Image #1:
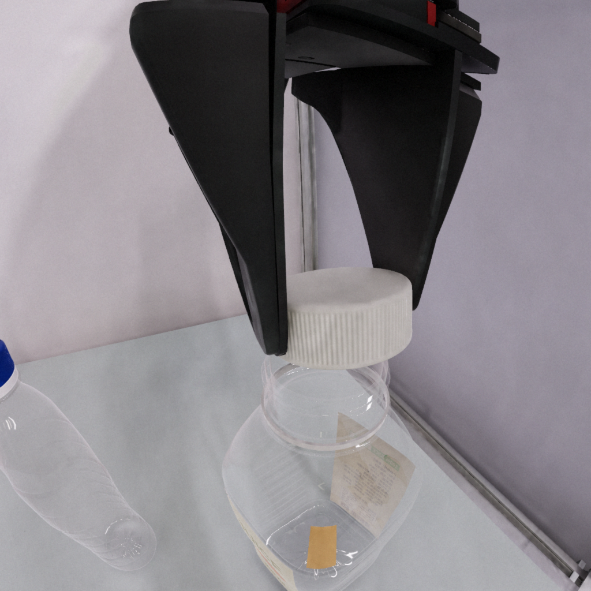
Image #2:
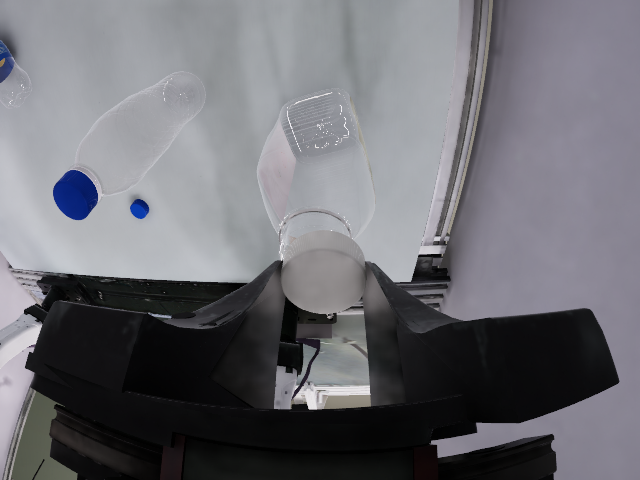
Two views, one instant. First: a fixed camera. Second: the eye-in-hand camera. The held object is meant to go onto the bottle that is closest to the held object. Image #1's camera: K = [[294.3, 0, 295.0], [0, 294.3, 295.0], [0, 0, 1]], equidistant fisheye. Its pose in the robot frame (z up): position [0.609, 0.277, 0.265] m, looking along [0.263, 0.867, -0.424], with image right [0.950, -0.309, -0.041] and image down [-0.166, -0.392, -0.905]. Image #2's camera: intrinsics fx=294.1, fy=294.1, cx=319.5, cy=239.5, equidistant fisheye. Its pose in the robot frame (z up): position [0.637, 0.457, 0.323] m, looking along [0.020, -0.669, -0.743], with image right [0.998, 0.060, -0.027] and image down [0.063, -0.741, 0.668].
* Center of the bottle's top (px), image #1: (326, 357)
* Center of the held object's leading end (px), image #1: (340, 332)
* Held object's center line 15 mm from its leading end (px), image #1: (337, 284)
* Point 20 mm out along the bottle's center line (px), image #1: (327, 297)
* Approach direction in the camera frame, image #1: [0.04, 0.90, 0.42]
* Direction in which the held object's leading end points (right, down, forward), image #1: [0.11, 0.95, 0.28]
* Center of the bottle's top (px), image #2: (313, 259)
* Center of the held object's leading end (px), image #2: (324, 265)
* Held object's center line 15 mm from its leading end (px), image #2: (323, 283)
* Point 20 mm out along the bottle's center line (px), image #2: (312, 288)
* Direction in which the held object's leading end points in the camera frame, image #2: [0.04, -0.54, 0.84]
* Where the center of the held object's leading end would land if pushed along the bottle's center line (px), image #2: (324, 256)
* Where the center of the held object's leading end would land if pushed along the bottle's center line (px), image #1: (339, 349)
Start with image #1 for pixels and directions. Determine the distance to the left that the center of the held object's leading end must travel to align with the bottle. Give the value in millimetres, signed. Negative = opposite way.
4.0
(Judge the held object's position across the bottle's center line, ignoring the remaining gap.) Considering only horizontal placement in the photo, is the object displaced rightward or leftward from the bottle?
It's displaced rightward.
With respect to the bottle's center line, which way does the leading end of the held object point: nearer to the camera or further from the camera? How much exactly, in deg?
Nearer, 8°
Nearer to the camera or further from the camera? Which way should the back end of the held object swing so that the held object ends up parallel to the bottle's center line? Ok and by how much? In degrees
Nearer, 8°
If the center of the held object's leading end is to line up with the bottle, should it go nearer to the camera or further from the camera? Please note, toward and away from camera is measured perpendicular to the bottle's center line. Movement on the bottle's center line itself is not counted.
Nearer
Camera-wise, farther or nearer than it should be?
Farther
